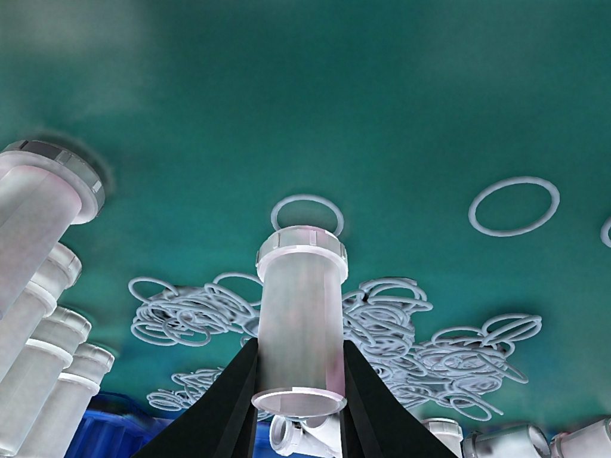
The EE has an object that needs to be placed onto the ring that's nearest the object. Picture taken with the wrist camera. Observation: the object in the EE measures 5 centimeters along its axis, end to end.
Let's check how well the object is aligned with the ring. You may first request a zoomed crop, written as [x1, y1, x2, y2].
[120, 98, 480, 458]
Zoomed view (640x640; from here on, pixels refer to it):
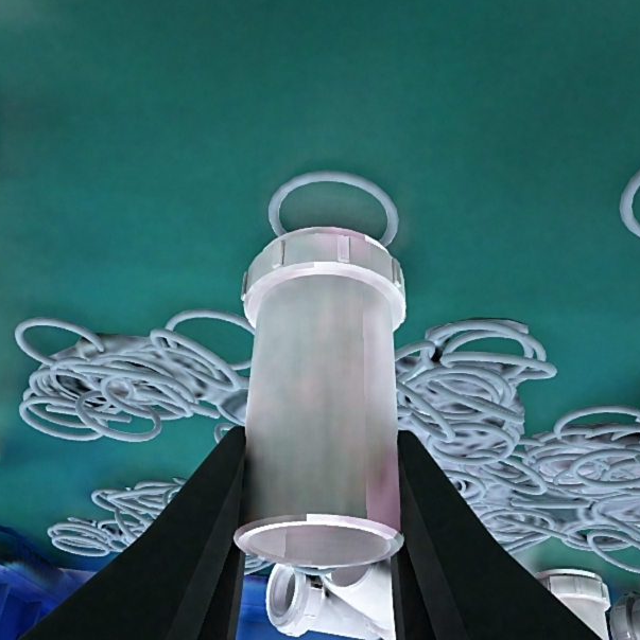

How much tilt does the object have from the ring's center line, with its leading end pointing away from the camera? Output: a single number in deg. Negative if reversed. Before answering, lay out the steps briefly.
Leading end at (325, 268)
50 mm back along its center line: (318, 543)
If it were straight, that would be at (289, 538)
The difference has a component of 2.4 px away from the camera
At about 2.19 px/mm, that's 2.4 / 2.19 = 1.1 mm
Its rear end leans asin(1.1 / 50) = 1° that way, so its leading end points towards the camera
Final answer: -1

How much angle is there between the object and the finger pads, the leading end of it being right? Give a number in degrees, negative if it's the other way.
0

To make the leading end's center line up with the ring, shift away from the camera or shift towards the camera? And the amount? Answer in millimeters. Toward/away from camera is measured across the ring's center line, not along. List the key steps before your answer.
Leading end at (325, 268), ring at (332, 223)
Gap along the axis ≈ 2.8 mm
Pushed straight on, it lands at (327, 257)
Its miss has a component of 35.3 px away from the camera
Scale that way ≈ 3.44 px/mm
Offset = 35.3 / 3.44 = 10.3 mm
Final answer: 10.3 mm towards

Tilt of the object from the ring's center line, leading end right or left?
left

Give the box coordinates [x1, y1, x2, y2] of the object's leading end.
[257, 224, 394, 307]

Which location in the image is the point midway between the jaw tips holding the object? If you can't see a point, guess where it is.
(321, 457)

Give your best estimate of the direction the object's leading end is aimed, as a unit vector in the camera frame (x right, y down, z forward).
[0.02, -0.76, 0.65]
